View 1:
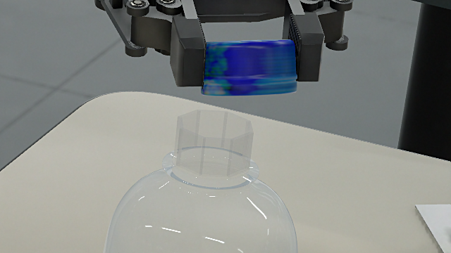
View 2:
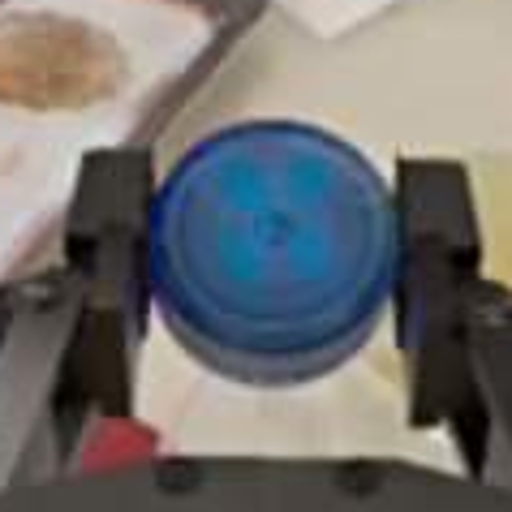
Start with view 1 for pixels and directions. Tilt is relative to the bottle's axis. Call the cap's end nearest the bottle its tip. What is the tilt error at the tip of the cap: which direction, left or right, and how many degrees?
Right, 8°
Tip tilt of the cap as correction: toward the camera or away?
As correction, the tip should be tilted 19° away from the camera.
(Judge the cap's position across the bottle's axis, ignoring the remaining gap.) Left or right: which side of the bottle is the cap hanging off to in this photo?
right
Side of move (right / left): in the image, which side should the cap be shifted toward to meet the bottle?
Left
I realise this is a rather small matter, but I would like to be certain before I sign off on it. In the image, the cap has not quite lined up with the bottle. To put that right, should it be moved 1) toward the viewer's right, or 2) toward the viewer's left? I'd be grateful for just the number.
2
